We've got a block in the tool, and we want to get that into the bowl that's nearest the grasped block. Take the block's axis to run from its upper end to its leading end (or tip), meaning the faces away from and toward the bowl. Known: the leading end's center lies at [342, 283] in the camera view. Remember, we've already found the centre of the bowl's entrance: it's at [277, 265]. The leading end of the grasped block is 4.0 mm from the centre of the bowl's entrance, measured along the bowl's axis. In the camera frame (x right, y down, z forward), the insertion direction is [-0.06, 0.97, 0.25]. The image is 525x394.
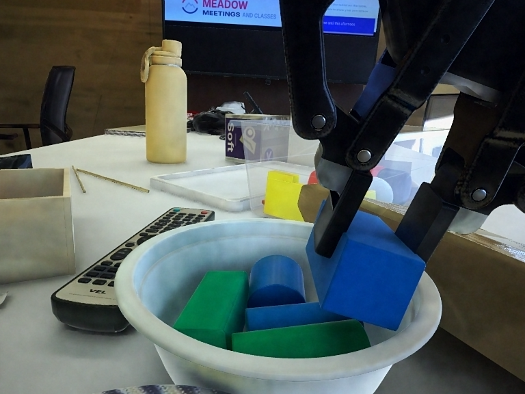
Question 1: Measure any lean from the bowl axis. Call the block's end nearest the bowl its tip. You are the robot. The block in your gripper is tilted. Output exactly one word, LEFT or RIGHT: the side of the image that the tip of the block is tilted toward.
LEFT

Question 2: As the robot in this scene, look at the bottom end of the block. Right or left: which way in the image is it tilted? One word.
left

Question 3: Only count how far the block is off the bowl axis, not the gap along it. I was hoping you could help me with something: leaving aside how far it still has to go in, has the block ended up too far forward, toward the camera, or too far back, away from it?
forward

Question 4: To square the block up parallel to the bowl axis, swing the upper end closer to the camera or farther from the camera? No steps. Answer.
Closer

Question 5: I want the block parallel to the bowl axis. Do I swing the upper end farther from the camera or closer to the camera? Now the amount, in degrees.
3 degrees closer

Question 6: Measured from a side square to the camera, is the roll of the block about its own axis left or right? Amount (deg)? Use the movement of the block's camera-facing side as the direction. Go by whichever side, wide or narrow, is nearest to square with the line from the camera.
20 degrees right

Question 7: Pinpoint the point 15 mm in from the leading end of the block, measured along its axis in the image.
[354, 254]

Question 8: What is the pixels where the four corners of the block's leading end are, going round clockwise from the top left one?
[304, 249], [358, 265], [396, 333], [320, 310]

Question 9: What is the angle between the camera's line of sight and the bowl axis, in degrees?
65

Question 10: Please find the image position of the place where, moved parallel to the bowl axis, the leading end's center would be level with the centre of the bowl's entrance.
[341, 291]
